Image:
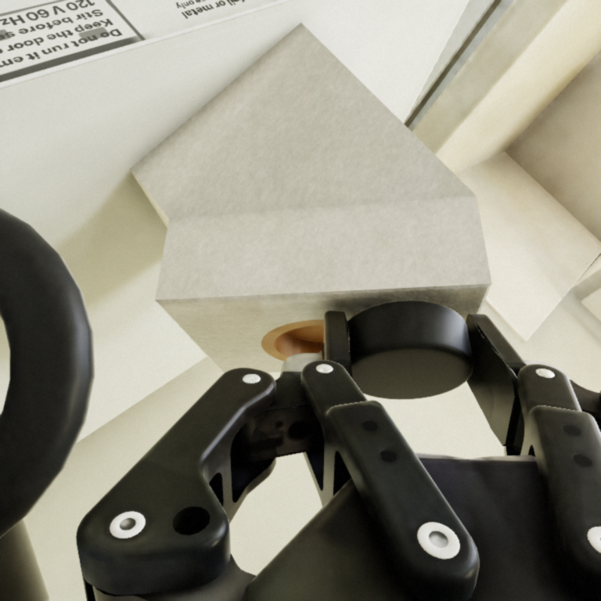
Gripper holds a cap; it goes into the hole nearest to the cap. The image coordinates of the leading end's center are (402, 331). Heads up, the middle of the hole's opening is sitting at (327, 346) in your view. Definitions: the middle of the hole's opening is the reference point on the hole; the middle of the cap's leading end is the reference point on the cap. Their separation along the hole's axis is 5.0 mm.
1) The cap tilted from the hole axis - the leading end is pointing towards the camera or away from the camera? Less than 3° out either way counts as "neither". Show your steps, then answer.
Leading end at (402, 331)
10 mm back along its center line: (404, 357)
If it were straight, that would be at (404, 358)
The difference has a component of 1.2 px towards the camera
At about 1.01 px/mm, that's 1.2 / 1.01 = 1.2 mm
Its rear end leans asin(1.2 / 10) = 7° that way, so its leading end points away from the camera
Answer: Away
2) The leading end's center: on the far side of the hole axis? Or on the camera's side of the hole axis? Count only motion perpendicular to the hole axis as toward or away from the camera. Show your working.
Leading end at (402, 331), hole at (327, 346)
Gap along the axis ≈ 5.0 mm
Pushed straight in, it lands at (401, 318)
Its miss has a component of 25.4 px towards the camera
Scale that way ≈ 1.0 px/mm
Offset = 25.4 / 1.0 = 25.4 mm
Answer: Camera's side
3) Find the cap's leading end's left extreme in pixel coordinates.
(341, 333)
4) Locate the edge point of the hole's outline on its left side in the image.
(274, 347)
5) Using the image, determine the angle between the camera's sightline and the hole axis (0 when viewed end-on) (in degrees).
69°
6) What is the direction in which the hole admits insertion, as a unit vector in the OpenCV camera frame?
[0.02, -0.90, 0.45]
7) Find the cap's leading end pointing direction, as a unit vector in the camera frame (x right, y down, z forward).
[0.04, -0.83, 0.55]
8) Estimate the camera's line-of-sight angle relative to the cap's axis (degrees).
60°
